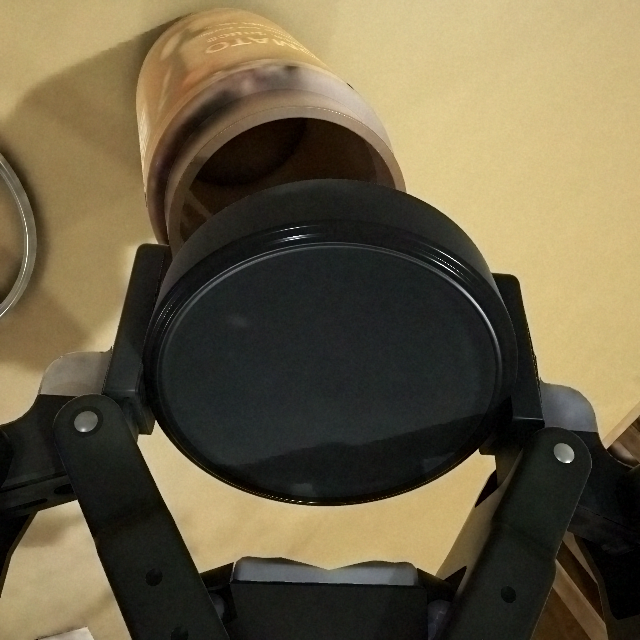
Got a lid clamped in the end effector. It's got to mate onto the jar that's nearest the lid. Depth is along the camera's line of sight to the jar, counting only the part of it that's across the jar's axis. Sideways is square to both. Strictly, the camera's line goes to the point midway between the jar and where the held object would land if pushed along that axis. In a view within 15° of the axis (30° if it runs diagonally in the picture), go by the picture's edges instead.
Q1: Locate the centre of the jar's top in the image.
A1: [293, 230]

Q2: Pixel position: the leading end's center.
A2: [328, 337]

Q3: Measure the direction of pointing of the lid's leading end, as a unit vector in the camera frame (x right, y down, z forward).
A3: [-0.01, -0.58, 0.81]

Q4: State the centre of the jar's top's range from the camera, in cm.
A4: 16.7 cm

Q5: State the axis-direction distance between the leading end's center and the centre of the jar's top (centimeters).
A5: 4.25 cm

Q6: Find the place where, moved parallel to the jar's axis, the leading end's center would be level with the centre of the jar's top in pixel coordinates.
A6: [285, 247]

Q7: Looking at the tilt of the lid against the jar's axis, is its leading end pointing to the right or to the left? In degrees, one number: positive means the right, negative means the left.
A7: 14

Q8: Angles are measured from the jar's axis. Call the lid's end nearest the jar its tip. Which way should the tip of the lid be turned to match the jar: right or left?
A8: Left

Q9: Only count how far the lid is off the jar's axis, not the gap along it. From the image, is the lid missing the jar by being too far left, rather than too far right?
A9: Yes

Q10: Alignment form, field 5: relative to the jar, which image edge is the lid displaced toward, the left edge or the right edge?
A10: Left edge

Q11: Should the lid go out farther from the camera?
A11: No

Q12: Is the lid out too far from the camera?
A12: Yes

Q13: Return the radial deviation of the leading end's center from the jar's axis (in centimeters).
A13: 0.56 cm
